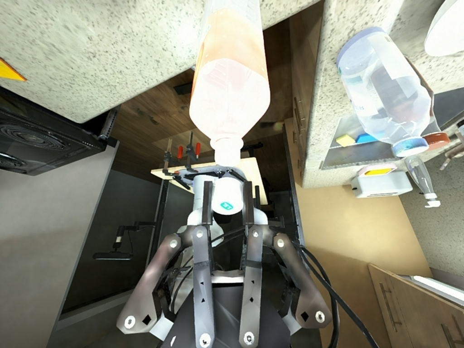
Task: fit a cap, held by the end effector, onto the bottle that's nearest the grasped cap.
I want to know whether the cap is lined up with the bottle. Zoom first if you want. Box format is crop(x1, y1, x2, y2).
crop(180, 140, 280, 240)
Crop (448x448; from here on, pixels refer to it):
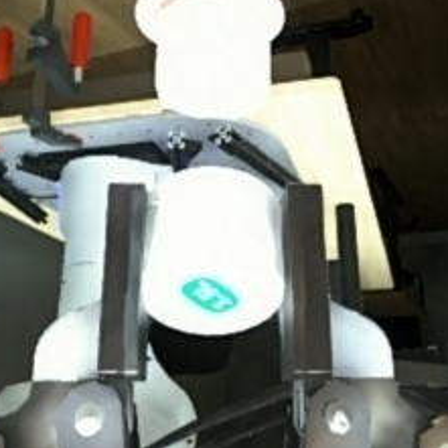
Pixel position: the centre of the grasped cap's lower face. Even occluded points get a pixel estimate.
[211, 216]
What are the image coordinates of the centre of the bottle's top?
[214, 94]
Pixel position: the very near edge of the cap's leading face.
[212, 164]
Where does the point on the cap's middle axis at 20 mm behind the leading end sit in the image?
[211, 289]
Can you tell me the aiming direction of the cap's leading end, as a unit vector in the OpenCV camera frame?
[-0.02, -0.66, 0.75]
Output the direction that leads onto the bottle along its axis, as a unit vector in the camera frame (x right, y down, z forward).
[0.00, -0.93, 0.37]
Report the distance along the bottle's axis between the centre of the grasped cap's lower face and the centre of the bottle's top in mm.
23.0 mm
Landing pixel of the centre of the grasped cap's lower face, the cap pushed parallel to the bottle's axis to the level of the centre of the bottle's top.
[213, 122]
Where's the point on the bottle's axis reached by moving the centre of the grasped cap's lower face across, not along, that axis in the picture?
[212, 195]
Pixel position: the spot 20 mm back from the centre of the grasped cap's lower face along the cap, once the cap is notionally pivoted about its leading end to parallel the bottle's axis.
[210, 306]
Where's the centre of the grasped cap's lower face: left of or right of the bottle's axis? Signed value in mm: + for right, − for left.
-0.1
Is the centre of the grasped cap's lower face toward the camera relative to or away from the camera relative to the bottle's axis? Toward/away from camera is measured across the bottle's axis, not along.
away
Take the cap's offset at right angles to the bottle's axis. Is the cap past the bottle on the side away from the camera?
Yes
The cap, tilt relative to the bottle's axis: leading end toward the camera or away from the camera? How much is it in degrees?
away, 27°
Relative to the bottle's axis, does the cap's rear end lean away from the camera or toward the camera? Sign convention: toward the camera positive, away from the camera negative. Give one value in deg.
+27
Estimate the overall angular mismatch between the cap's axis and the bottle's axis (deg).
27°
